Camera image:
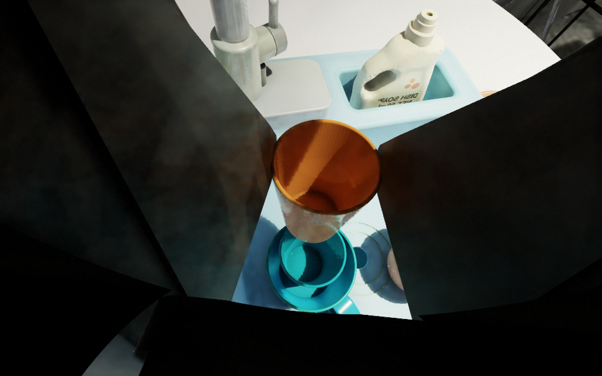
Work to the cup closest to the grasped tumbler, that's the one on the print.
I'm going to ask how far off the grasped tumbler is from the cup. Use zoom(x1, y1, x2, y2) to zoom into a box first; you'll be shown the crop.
zoom(230, 130, 420, 320)
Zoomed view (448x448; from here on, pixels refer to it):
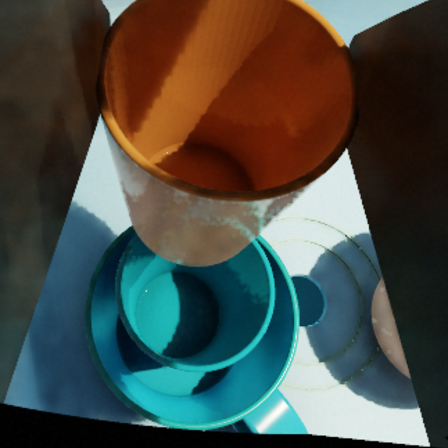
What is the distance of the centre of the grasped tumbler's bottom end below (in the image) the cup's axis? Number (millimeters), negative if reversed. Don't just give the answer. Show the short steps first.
Leading end at [194, 203], cup at [196, 286]
Gap along the axis ≈ 23.6 mm
Pushed straight in, it lands at [183, 230]
Its miss has a component of 55.4 px toward the top of the picture
Scale that way ≈ 3.84 px/mm
Offset = 55.4 / 3.84 = 14.4 mm
Final answer: -14.4
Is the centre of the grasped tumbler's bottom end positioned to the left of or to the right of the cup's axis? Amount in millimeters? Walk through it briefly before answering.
Leading end at [194, 203], cup at [196, 286]
Gap along the axis ≈ 23.6 mm
Pushed straight in, it lands at [183, 230]
Its miss has a component of 12.2 px to the left
Scale that way ≈ 3.85 px/mm
Offset = 12.2 / 3.85 = 3.2 mm
Final answer: Left, 3.2 mm
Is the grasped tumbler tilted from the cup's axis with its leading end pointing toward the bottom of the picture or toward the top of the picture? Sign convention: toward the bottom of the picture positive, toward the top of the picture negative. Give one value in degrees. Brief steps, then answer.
Leading end at [194, 203]
50 mm back along its center line: [226, 84]
If it were straight, that would be at [233, 103]
The difference has a component of 19.4 px toward the top of the picture
At about 5.7 px/mm, that's 19.4 / 5.7 = 3.4 mm
Its rear end leans asin(3.4 / 50) = 4° that way, so its leading end points toward the bottom of the picture
Final answer: 4
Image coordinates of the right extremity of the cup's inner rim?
[270, 287]
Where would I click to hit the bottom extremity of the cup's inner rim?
[197, 366]
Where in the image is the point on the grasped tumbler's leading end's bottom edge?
[195, 268]
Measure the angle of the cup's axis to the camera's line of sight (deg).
13 degrees
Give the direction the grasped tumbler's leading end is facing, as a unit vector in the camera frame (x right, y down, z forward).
[-0.07, 0.47, 0.88]
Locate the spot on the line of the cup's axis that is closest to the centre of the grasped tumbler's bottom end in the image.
[209, 266]
